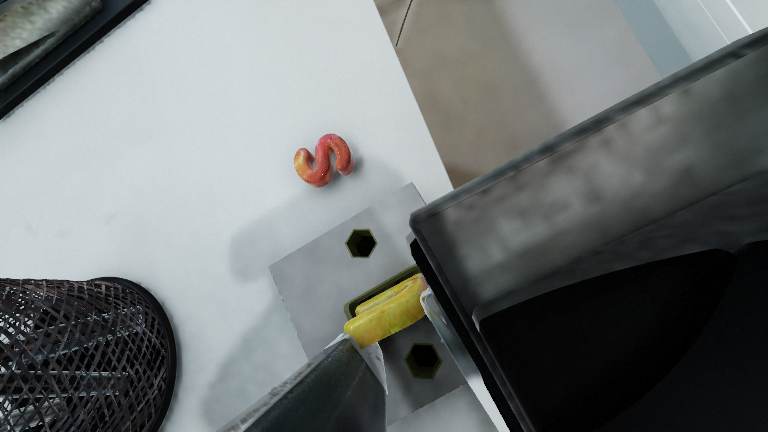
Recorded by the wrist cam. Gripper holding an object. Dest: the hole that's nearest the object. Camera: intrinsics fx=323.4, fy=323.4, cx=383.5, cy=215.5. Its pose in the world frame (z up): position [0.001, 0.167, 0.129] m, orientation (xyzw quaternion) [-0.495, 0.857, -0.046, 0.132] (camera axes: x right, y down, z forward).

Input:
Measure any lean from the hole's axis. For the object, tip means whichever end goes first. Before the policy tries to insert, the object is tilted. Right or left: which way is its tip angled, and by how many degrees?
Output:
Left, 2 degrees
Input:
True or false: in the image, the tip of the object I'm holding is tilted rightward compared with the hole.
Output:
False
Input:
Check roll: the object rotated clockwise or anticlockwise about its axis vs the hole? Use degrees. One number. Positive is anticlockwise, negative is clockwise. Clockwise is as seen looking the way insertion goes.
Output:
-1
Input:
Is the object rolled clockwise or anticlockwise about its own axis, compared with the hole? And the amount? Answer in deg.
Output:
1 degree clockwise
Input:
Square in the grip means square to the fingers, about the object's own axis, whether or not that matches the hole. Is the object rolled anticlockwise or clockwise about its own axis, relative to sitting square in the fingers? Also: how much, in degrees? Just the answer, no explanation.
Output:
0 degrees
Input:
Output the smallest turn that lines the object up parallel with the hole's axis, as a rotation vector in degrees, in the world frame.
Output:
[4, 12, 0]
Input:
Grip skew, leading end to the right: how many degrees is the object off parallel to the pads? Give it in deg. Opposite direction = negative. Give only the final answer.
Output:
+1
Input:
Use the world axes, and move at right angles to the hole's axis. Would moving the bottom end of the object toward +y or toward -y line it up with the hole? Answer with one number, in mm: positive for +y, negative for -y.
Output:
+1.5
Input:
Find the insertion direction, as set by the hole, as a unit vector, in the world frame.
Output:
[0.00, 0.00, -1.00]
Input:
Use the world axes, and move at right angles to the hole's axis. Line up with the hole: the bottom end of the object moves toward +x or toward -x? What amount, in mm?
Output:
0.5 mm +x
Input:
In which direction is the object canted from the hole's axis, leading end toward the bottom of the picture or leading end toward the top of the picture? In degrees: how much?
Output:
13 degrees up
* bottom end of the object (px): (394, 298)
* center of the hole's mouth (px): (390, 298)
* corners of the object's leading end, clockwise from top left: (357, 305), (421, 270), (433, 290), (368, 325)
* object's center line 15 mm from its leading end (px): (388, 312)
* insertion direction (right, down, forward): [0.18, 0.21, 0.96]
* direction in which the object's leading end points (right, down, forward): [0.13, -0.01, 0.99]
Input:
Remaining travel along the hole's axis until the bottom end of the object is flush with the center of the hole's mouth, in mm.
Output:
Hard to tell when looking along the axis: about 0 to 5 mm. A side view would settle it.
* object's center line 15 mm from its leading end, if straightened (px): (386, 300)
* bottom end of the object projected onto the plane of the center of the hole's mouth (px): (395, 297)
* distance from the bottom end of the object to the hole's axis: 1.6 mm
